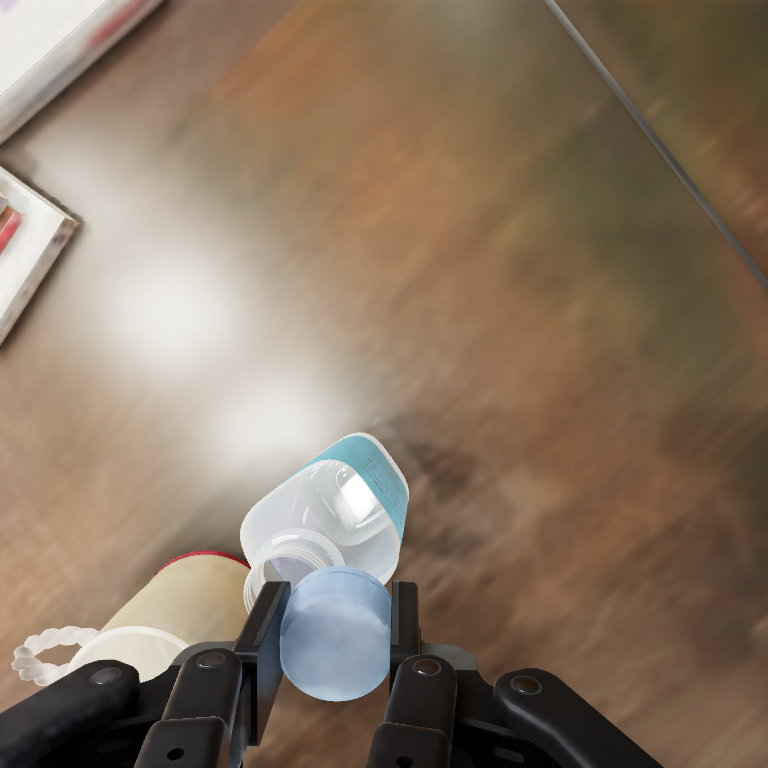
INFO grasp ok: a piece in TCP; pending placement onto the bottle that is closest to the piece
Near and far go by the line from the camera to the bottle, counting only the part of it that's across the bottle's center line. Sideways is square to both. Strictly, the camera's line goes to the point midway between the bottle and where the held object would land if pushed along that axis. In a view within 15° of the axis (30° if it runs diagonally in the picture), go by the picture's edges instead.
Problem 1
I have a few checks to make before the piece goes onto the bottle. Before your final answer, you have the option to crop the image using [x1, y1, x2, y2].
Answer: [170, 378, 560, 768]
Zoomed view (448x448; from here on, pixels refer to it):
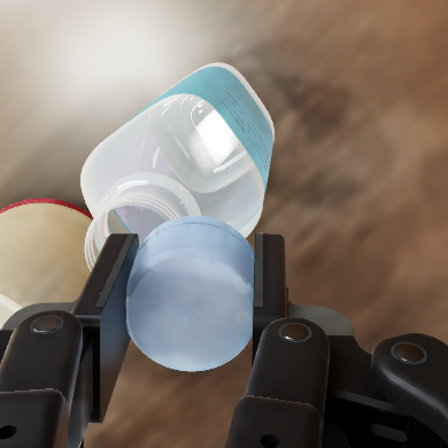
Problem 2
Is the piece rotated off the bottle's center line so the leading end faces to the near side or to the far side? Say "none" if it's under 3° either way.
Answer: near side
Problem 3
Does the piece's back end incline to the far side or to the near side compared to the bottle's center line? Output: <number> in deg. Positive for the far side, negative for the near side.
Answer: 4.8
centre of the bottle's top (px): [133, 251]
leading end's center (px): [196, 273]
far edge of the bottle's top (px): [111, 295]
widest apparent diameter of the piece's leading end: 126 px
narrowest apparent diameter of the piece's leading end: 115 px
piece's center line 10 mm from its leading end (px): [192, 298]
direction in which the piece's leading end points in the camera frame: [0.02, -0.17, 0.99]
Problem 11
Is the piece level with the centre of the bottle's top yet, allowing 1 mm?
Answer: no
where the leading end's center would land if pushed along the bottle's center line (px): [202, 255]
